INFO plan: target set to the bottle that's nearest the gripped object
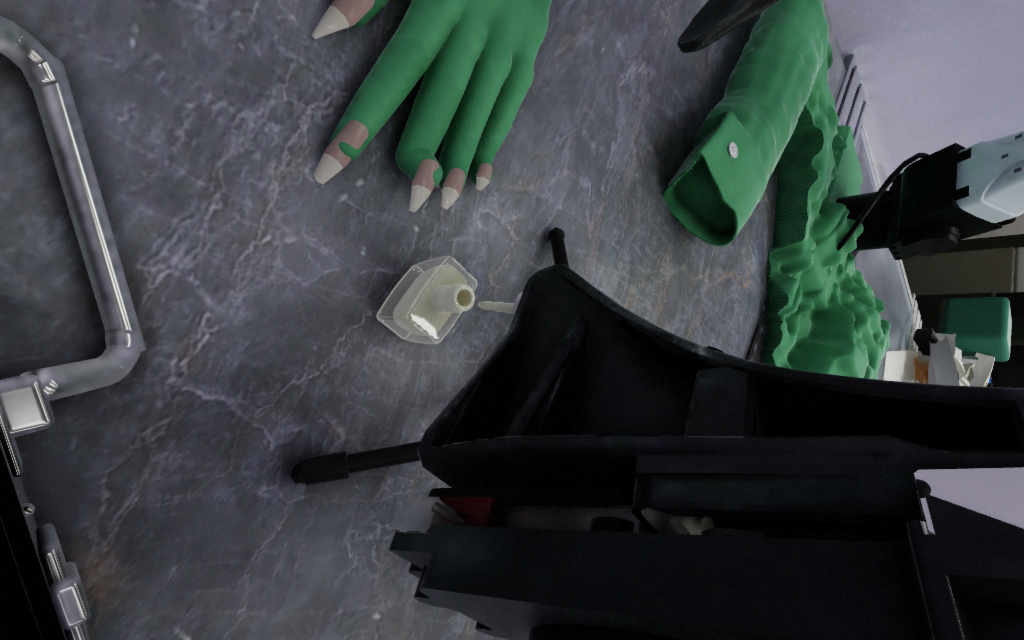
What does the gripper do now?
Tilt the gripped object's back end 6° up in the image, pivoting on its leading end. Move the gripped object 0.30 cm up in the image and 0.21 cm towards the camera. Then slide it straight in.

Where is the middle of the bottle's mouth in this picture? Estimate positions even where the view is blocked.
(464, 297)

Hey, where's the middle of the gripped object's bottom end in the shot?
(480, 304)

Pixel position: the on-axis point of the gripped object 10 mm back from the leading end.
(497, 306)

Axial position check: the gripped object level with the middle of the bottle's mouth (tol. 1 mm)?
No

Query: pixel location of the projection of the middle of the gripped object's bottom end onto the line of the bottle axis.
(475, 297)

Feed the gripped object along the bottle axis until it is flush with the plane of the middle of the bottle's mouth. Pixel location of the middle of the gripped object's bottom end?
(469, 305)
